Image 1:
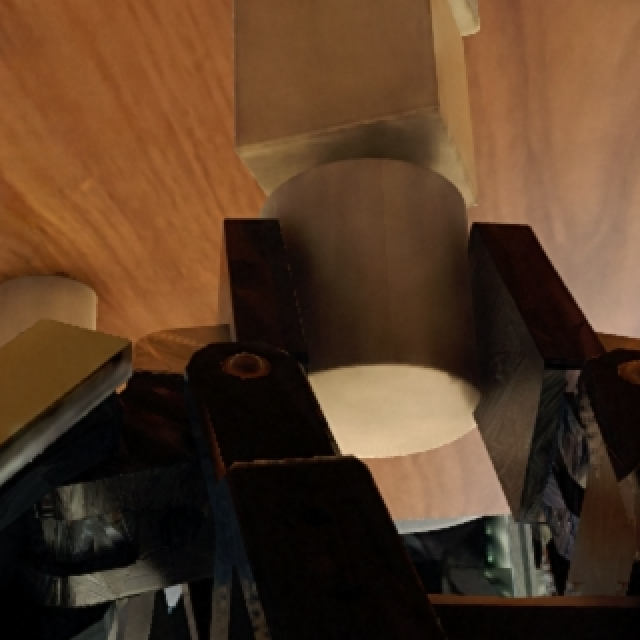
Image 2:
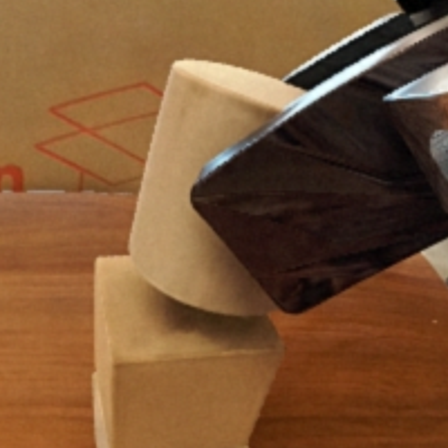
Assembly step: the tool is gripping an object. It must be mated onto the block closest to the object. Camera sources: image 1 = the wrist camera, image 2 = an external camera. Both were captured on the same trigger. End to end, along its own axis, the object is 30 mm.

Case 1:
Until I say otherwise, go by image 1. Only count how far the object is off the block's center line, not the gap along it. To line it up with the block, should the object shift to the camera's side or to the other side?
the other side

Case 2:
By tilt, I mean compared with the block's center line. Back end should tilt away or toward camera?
away

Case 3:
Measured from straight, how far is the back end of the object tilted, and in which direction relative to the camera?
6°, toward the camera

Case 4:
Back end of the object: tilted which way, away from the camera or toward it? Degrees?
Toward the camera, 6°
